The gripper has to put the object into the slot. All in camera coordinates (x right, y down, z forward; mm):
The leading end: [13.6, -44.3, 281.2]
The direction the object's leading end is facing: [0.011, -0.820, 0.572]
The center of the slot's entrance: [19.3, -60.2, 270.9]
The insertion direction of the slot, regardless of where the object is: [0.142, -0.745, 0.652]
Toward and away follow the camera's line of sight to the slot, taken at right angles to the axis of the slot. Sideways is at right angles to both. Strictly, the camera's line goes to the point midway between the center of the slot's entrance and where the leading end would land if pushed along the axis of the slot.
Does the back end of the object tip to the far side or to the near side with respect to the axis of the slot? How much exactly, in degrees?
Far side, 6°
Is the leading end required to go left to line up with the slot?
No
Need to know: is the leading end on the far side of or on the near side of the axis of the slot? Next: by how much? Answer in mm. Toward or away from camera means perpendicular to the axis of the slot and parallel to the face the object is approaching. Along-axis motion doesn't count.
Far side, 18.6 mm
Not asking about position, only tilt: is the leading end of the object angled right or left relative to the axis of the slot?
Left
